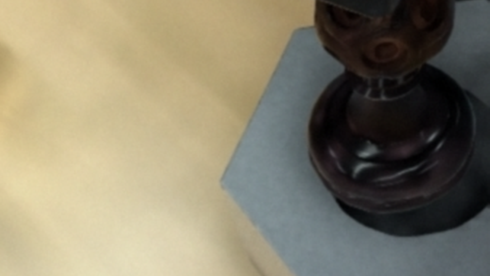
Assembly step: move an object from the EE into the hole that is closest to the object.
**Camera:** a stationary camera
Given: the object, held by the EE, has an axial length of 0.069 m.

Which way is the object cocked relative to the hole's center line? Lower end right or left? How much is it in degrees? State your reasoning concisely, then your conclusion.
Lower end at [390, 147]
30 mm back along its center line: [382, 55]
If it were straight, that would be at [387, 75]
The difference has a component of 4.9 px left
At about 6.63 px/mm, that's 4.9 / 6.63 = 0.7 mm
Its top leans asin(0.7 / 30) = 1° that way, so its lower end points right
Answer: Right, 1°
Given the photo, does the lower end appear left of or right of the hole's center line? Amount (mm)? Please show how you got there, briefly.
Lower end at [390, 147], hole at [411, 155]
Gap along the axis ≈ 1.9 mm
Pushed straight in, it lands at [390, 151]
Its miss has a component of 20.7 px left
Scale that way ≈ 5.87 px/mm
Offset = 20.7 / 5.87 = 3.5 mm
Answer: Left, 3.5 mm
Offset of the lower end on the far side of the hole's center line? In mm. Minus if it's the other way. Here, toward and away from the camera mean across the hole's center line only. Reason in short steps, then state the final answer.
Lower end at [390, 147], hole at [411, 155]
Gap along the axis ≈ 1.9 mm
Pushed straight in, it lands at [390, 151]
Its miss has a component of 4.6 px away from the camera
Scale that way ≈ 5.06 px/mm
Offset = 4.6 / 5.06 = 0.9 mm
Answer: +0.9
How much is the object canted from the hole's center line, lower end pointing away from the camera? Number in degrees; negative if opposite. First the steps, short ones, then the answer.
If it were straight, the object would be seen about 23° from end-on
It's seen about 30° from end-on
Its top leans 30 - 23 = 7° away from the camera, so its lower end points toward the camera
Answer: -7
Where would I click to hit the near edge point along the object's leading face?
[391, 216]
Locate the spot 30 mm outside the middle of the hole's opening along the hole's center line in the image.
[411, 84]
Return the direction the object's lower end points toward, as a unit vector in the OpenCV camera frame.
[0.35, 0.46, 0.81]
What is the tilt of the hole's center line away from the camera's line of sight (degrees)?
22°
